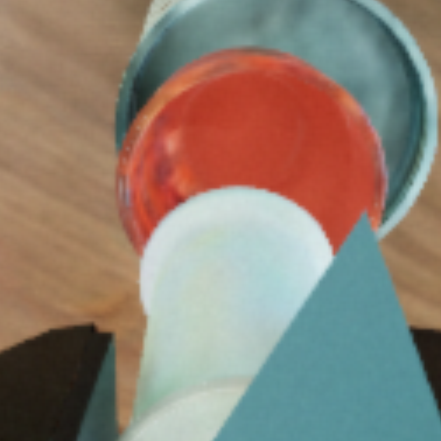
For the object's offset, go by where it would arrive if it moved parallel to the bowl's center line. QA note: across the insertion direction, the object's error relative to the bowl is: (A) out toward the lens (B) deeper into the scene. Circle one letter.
B
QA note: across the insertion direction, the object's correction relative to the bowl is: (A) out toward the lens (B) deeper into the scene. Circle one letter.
A
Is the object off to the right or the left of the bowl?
It's off to the left.
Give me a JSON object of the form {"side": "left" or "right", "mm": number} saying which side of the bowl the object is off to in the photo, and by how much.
{"side": "left", "mm": 4}
